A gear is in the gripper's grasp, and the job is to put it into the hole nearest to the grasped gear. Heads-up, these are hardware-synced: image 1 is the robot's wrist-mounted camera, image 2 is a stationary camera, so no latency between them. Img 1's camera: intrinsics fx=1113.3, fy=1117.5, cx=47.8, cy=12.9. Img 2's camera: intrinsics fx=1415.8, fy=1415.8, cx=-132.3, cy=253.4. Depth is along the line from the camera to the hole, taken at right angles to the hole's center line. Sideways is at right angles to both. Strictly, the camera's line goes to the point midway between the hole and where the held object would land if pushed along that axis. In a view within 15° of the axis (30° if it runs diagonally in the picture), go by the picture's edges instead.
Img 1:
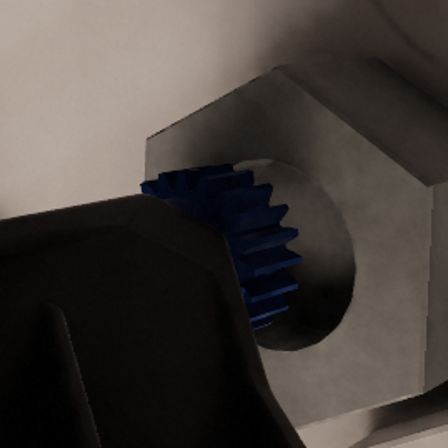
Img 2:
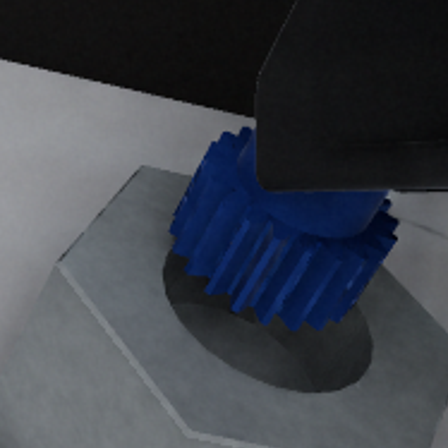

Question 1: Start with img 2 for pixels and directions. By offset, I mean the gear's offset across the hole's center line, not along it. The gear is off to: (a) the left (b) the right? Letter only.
a

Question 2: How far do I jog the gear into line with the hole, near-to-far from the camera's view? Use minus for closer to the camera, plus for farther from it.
-1.1 mm

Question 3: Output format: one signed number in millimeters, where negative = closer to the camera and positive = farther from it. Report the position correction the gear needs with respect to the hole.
-1.1

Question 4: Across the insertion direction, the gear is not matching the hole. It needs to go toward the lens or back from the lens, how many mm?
Toward the lens, 1.1 mm.
